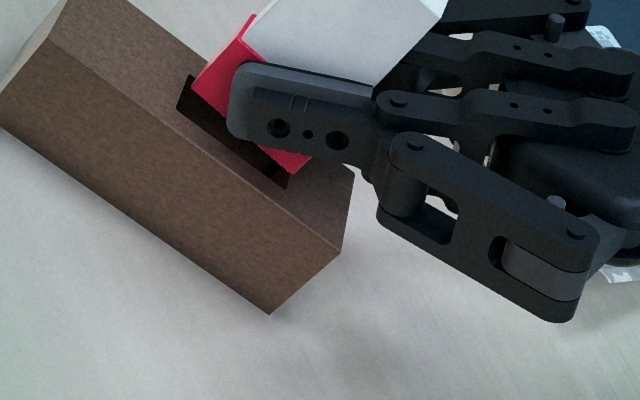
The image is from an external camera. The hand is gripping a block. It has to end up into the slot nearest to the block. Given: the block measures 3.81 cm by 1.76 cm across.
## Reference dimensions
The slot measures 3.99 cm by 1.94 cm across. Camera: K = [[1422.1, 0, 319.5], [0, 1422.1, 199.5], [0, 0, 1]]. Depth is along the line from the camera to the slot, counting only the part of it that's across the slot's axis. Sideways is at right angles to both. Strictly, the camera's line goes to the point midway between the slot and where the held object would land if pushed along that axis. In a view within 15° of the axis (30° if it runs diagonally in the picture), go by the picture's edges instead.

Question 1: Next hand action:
Twist the block 8° anticlockwise, as seen from its rear end. Then slide it straight in.
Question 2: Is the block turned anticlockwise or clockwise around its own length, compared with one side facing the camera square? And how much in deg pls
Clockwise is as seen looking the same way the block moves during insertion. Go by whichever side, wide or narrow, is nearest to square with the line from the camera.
Anticlockwise, 7°
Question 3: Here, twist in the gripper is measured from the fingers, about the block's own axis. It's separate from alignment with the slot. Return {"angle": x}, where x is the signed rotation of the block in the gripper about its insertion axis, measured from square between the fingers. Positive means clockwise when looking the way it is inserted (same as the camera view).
{"angle": 8}
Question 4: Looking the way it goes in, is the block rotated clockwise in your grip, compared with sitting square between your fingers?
Yes
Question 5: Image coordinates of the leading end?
[250, 117]
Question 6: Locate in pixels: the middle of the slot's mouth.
[237, 131]
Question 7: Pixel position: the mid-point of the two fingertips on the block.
[266, 78]
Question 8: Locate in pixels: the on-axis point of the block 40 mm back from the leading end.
[338, 27]
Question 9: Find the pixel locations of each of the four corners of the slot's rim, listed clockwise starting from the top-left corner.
[188, 73], [295, 153], [286, 191], [175, 109]
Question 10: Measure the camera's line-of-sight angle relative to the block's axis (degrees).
58°
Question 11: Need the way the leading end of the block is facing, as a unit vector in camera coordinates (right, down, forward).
[-0.62, 0.58, 0.53]
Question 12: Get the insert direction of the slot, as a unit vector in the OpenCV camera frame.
[-0.63, 0.57, 0.52]
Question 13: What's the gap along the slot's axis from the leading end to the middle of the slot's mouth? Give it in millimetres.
6.3 mm
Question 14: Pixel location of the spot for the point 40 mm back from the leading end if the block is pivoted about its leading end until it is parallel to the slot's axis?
[339, 28]
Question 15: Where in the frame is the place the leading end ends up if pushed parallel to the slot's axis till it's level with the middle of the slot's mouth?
[237, 131]
